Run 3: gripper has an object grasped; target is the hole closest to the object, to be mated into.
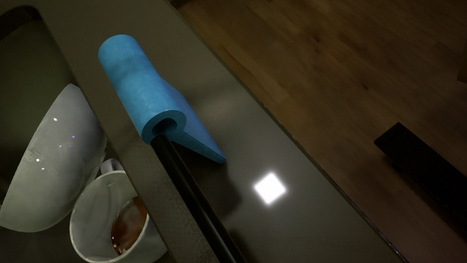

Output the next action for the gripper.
Tilt the object's tail end 3.5° further from the camera, pivoting on its leading end. Move the object 4.9 mm to the right and 6.6 mm further from the camera. Then guide it straight in.
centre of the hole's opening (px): (164, 128)
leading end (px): (158, 139)
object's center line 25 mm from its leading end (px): (183, 180)
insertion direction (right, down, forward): [-0.49, -0.68, 0.54]
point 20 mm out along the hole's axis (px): (183, 159)
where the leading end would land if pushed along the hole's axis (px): (150, 126)
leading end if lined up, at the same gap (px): (172, 141)
